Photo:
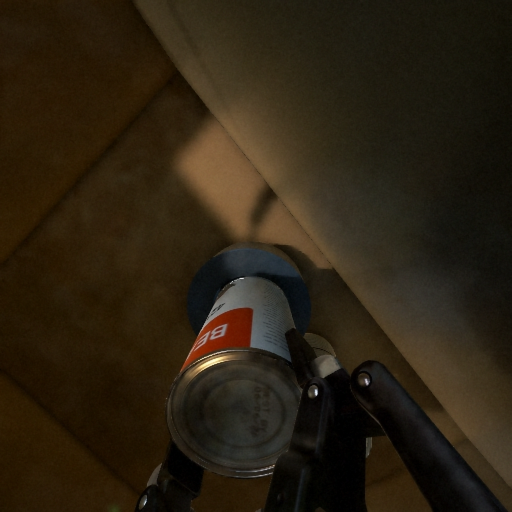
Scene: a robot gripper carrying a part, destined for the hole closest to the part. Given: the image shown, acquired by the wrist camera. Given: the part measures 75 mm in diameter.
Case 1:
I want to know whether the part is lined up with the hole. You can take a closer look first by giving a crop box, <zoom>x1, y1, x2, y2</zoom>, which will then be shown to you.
<zoom>190, 220, 410, 440</zoom>
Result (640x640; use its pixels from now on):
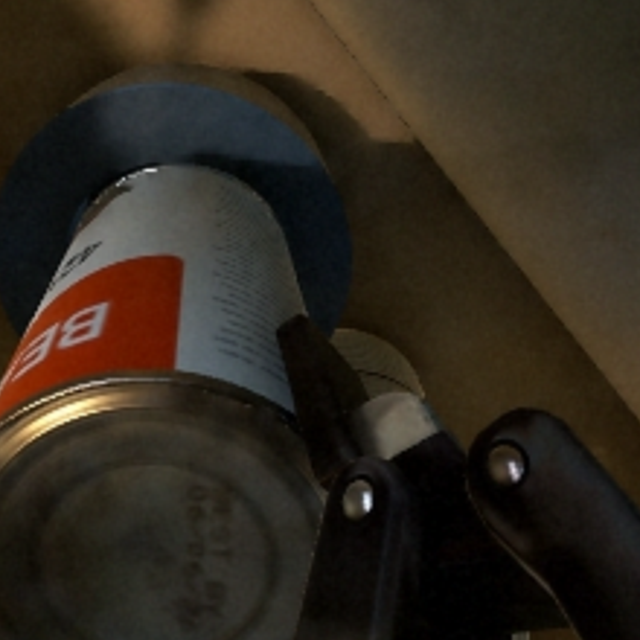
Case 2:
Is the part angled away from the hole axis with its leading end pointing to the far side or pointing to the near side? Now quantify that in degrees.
Far side, 1°
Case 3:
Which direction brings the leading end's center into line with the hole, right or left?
Left
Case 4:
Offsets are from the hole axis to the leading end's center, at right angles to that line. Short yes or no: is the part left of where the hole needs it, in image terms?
No
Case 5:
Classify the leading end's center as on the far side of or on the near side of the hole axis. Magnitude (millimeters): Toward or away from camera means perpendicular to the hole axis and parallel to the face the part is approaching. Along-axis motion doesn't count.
Near side, 6.8 mm
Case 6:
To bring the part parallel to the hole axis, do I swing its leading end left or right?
Right
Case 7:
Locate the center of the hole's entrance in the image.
(167, 262)
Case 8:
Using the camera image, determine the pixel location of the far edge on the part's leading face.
(158, 366)
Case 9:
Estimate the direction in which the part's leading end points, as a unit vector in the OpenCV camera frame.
[0.02, -0.20, 0.98]
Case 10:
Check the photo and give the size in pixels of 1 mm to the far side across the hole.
2.5
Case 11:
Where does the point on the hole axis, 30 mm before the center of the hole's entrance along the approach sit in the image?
(156, 304)
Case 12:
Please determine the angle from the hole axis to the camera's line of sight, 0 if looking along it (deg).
27°
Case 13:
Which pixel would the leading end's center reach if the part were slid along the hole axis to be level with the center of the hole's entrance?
(184, 248)
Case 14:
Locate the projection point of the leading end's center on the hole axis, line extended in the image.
(162, 284)
